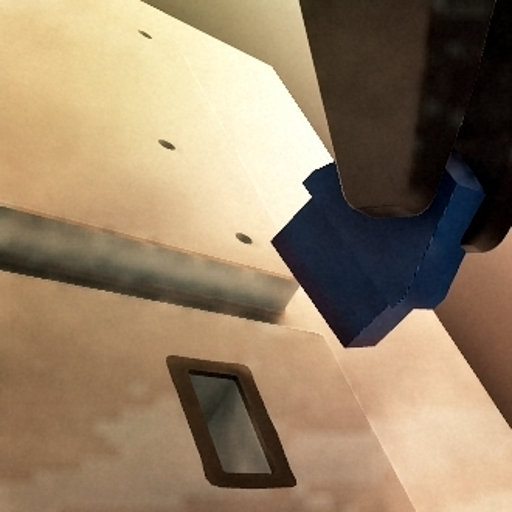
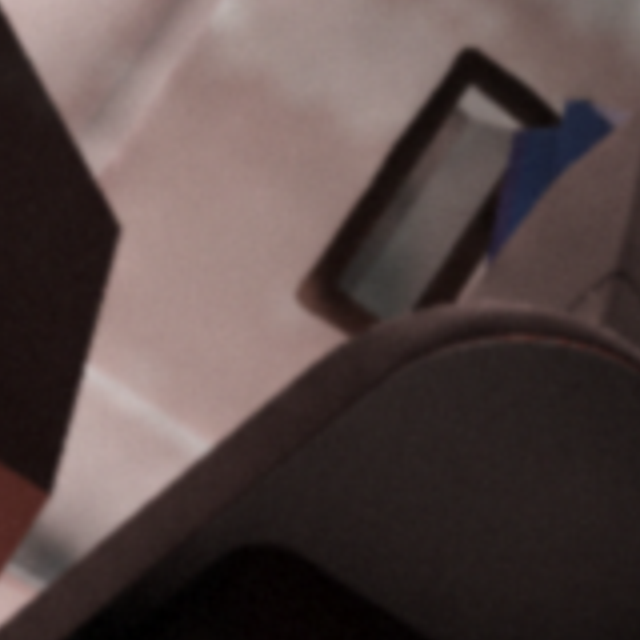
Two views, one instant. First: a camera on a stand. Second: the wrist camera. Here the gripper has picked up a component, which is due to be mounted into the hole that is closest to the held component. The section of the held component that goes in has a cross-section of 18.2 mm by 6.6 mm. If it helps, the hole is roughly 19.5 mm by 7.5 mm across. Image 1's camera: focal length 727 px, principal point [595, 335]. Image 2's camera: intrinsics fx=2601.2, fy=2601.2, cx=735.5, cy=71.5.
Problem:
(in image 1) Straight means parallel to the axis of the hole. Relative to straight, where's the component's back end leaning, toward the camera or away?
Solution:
It's leaning toward the camera.
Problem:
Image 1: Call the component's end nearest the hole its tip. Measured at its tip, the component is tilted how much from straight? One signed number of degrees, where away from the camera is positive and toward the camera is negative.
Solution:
+2°
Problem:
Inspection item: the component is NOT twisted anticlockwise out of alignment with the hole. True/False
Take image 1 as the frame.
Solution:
False
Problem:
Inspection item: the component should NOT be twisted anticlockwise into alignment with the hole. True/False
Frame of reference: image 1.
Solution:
True
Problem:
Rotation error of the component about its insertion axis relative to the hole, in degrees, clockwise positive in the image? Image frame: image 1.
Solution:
-20
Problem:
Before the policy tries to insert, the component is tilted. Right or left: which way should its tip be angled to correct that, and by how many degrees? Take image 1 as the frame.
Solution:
Right, 9 degrees
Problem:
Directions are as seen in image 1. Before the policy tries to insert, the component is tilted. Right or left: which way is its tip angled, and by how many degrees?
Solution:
Left, 9 degrees
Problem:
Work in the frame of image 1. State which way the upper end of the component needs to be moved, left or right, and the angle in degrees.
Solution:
Left, 9 degrees
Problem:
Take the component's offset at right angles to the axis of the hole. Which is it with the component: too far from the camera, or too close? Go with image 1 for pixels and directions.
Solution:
Too far from the camera, 3.8 mm.
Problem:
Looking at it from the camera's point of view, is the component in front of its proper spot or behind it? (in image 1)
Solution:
behind
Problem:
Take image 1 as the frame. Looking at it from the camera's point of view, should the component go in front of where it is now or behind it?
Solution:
front
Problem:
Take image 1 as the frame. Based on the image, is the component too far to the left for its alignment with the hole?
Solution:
No
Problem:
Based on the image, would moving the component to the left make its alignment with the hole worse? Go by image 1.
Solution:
No
